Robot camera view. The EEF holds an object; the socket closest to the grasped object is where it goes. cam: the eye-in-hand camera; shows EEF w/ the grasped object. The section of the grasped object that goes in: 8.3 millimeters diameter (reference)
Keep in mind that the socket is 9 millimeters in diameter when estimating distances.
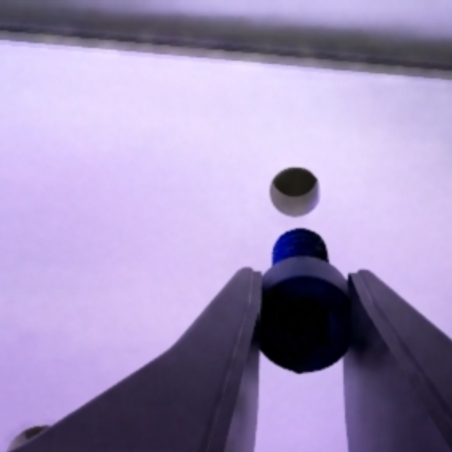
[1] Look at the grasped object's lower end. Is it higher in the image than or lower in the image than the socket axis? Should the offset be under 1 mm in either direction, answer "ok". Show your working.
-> Leading end at (299, 253), socket at (295, 192)
Gap along the axis ≈ 30.5 mm
Pushed straight in, it lands at (296, 200)
Its miss has a component of 8.6 px down in the image
Scale that way ≈ 5.41 px/mm
Offset = 8.6 / 5.41 = 1.6 mm
=> Lower

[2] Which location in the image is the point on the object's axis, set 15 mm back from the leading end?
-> (300, 288)

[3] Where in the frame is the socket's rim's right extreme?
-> (320, 191)

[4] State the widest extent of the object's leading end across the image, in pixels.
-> 56 px

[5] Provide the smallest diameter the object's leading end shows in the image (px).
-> 52 px

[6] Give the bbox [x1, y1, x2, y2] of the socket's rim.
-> [270, 167, 320, 216]

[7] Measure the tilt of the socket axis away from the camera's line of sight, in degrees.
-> 14 degrees

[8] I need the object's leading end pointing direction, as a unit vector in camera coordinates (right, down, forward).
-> [0.00, -0.32, 0.95]

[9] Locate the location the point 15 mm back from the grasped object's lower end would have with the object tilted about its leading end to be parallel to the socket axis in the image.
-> (301, 288)

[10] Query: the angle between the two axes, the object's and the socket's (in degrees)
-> 1 degree
